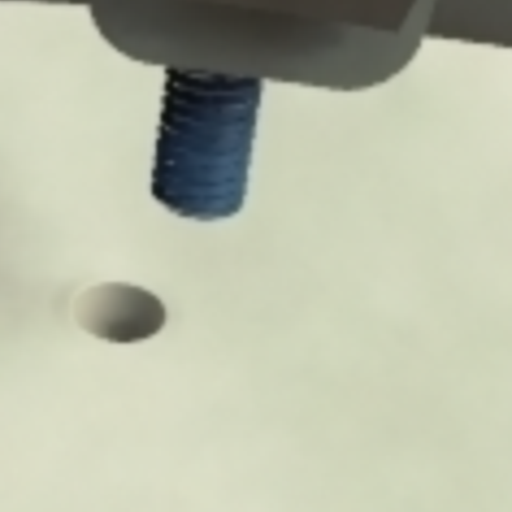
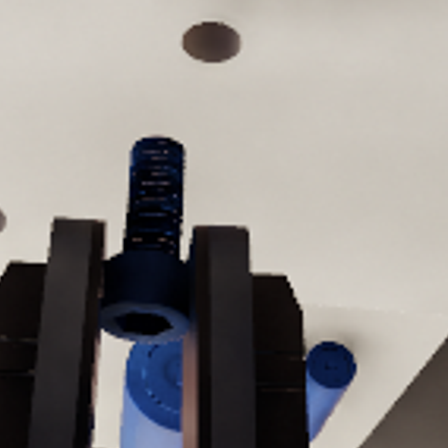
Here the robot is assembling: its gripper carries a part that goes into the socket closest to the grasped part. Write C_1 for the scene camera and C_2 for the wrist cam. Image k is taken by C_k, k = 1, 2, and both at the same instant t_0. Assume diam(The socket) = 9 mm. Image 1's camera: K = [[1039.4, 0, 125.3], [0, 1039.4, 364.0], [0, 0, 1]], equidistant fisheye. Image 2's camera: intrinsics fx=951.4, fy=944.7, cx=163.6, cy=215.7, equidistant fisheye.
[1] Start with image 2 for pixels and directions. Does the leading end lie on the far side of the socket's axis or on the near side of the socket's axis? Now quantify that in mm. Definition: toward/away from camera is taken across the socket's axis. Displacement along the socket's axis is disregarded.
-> far side, 4.2 mm
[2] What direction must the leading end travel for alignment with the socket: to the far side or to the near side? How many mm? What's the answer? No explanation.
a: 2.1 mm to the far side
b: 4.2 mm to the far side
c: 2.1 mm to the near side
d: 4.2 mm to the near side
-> d
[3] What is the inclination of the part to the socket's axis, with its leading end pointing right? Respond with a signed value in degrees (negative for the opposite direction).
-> -1
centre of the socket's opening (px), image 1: [118, 310]
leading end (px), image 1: [196, 197]
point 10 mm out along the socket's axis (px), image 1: [128, 226]
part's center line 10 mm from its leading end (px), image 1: [213, 89]
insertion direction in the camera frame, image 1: [-0.10, 0.74, 0.67]
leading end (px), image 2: [158, 149]
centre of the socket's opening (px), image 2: [211, 43]
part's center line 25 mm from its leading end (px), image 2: [145, 303]
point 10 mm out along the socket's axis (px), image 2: [208, 93]
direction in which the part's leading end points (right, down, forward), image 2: [0.06, -0.84, 0.53]
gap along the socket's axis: 17.7 mm
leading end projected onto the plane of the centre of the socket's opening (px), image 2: [167, 57]
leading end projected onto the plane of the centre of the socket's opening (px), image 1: [170, 355]
